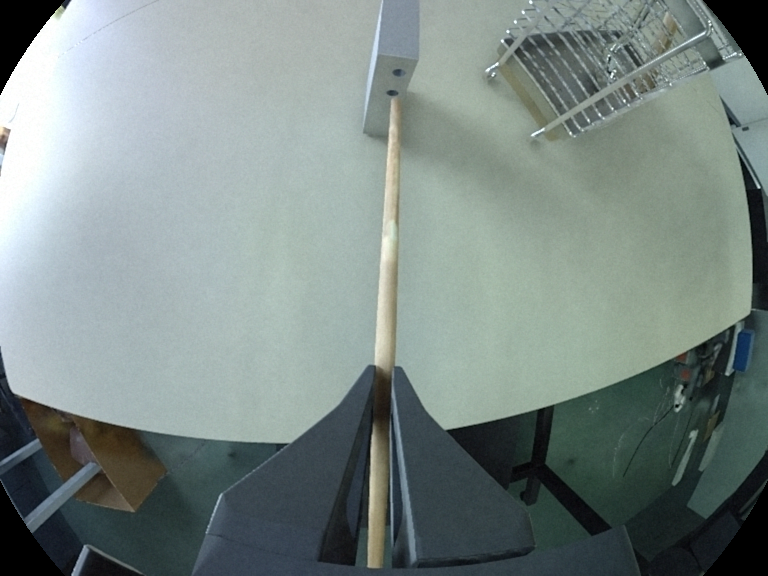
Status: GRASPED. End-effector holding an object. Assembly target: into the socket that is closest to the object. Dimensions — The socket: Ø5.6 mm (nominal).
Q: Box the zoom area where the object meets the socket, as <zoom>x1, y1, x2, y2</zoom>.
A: <zoom>330, 60, 430, 160</zoom>
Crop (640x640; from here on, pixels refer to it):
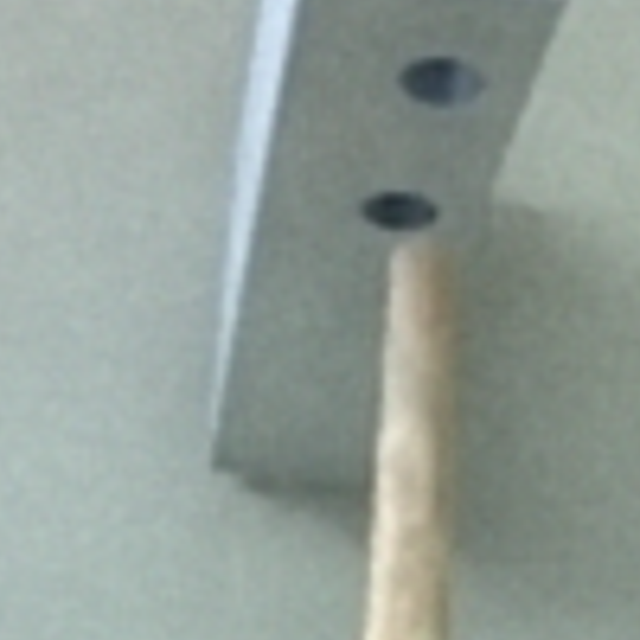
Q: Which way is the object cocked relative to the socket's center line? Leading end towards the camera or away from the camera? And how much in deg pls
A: Away, 6 degrees
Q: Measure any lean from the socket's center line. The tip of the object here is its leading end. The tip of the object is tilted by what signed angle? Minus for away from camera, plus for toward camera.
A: -6°
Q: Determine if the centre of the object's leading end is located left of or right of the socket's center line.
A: Right
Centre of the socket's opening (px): [399, 212]
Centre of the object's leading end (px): [423, 255]
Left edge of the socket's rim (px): [360, 210]
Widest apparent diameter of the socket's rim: 78 px
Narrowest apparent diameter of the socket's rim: 41 px
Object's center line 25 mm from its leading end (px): [412, 543]
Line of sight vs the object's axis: 51 degrees
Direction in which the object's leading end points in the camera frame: [0.04, -1.00, 0.05]
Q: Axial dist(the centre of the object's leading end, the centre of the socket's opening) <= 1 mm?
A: No
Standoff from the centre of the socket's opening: 5.3 mm
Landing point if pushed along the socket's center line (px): [426, 198]
